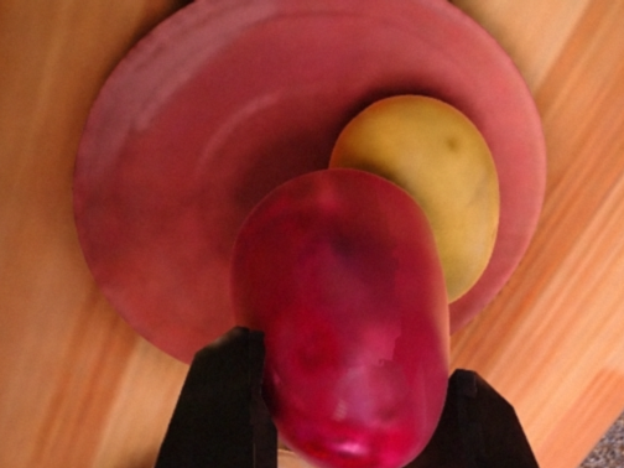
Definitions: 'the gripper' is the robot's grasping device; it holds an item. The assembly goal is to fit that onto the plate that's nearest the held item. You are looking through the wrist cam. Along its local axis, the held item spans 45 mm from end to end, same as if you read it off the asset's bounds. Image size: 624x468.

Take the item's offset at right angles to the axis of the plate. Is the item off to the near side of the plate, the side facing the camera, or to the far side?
near

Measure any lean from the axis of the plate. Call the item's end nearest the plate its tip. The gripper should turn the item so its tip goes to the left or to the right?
So the tip goes to the left.
